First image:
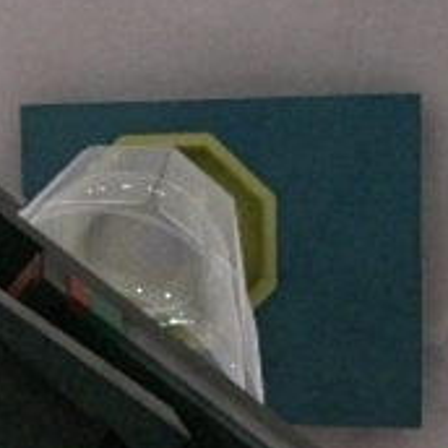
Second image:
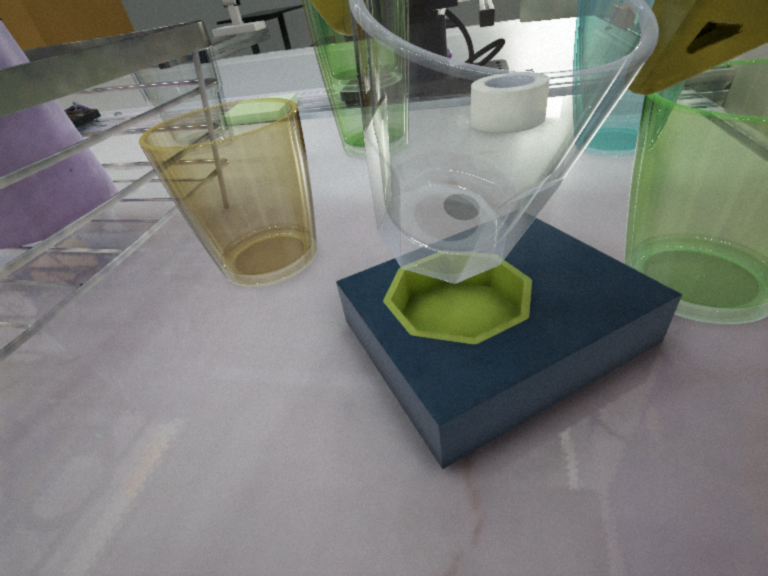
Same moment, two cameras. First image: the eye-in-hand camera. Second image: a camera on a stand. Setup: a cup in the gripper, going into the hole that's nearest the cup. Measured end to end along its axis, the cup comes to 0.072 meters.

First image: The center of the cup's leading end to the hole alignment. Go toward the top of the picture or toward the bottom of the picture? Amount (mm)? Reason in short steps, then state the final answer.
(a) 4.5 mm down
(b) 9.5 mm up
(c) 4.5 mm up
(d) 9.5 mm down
Leading end at (138, 235), hole at (167, 242)
Gap along the axis ≈ 26.1 mm
Pushed straight in, it lands at (158, 224)
Its miss has a component of 17.6 px toward the top of the picture
Scale that way ≈ 3.94 px/mm
Offset = 17.6 / 3.94 = 4.5 mm
=> a

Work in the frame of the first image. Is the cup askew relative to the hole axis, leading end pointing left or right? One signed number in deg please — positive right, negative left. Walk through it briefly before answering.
Leading end at (138, 235)
20 mm back along its center line: (123, 278)
If it were straight, that would be at (120, 245)
The difference has a component of 2.1 px right
At about 4.7 px/mm, that's 2.1 / 4.7 = 0.4 mm
Its tail end leans asin(0.4 / 20) = 1° that way, so its leading end points left
=> -1

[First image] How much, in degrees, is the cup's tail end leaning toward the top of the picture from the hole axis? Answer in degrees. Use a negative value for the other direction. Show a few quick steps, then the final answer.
Leading end at (138, 235)
20 mm back along its center line: (123, 278)
If it were straight, that would be at (120, 245)
The difference has a component of 33.8 px toward the bottom of the picture
At about 4.76 px/mm, that's 33.8 / 4.76 = 7.1 mm
Its tail end leans asin(7.1 / 20) = 21° that way, so its leading end points toward the top of the picture
=> -21
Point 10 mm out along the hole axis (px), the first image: (160, 247)
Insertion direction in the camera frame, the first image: [0.19, -0.08, 0.98]
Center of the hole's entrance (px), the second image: (457, 290)
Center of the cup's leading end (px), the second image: (443, 229)
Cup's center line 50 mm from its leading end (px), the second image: (476, 97)
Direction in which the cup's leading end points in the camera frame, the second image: [-0.05, 0.55, 0.83]
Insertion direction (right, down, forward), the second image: [0.13, 0.78, 0.61]
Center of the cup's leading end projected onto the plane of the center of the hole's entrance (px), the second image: (446, 286)

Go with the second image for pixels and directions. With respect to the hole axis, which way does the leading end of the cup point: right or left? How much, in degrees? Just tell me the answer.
Left, 12 deg

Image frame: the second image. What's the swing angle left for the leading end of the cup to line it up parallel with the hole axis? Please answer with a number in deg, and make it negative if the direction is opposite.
-12
